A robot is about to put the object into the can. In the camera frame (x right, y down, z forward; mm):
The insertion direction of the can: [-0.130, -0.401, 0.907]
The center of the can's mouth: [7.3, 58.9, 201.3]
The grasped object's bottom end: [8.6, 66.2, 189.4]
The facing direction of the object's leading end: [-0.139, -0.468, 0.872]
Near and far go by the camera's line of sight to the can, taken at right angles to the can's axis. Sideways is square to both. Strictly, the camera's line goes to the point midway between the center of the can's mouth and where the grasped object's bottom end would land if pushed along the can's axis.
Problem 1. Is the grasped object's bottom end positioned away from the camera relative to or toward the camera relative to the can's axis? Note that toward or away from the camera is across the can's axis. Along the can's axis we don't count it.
away

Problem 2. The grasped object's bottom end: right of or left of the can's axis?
left

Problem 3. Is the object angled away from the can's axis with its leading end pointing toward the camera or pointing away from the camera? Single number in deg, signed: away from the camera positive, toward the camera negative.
-4
